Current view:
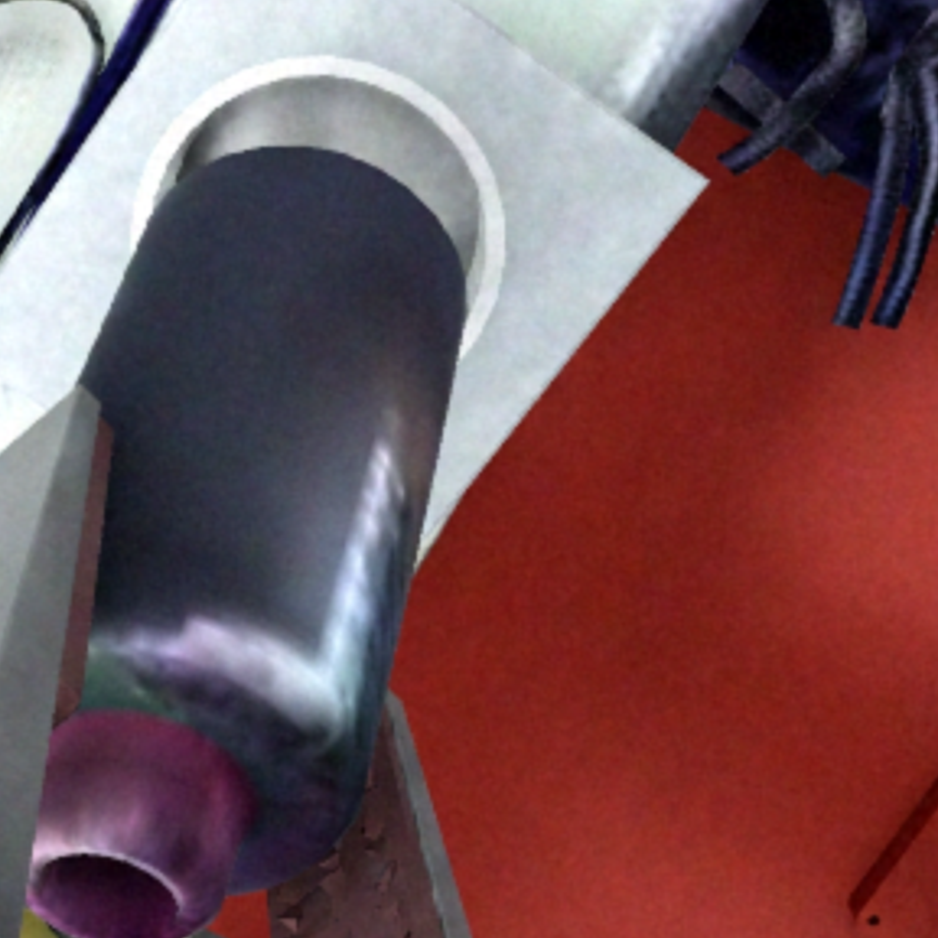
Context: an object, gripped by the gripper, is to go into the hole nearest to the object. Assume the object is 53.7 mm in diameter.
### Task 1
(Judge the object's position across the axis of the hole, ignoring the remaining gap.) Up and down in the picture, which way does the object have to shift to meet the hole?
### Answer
Up
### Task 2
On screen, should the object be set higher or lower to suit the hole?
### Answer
higher
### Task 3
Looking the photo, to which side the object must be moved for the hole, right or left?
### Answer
Right
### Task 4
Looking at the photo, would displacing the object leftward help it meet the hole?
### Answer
No
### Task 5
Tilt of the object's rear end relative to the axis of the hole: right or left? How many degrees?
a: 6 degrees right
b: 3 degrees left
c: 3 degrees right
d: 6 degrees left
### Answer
d
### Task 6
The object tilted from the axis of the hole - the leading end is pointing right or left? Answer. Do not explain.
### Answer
Right
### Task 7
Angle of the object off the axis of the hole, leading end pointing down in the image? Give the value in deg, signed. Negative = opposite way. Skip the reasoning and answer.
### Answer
-21
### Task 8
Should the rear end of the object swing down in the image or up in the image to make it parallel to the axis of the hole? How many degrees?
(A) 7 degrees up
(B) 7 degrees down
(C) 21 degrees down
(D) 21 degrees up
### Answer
D
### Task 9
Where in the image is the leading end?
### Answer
[304, 279]
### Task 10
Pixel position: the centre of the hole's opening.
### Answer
[317, 244]
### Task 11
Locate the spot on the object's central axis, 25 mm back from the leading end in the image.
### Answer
[275, 373]
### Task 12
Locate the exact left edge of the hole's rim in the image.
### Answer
[149, 242]
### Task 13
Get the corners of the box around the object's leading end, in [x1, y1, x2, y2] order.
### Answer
[151, 141, 460, 402]
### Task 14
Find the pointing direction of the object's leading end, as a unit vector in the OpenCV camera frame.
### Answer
[0.16, -0.53, 0.83]
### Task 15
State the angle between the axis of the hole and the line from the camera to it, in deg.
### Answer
12
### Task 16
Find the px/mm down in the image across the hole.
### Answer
5.6
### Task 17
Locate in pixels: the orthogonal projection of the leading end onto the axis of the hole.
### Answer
[310, 265]
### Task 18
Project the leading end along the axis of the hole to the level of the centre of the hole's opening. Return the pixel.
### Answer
[311, 256]
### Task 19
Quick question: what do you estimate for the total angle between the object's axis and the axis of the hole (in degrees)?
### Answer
22
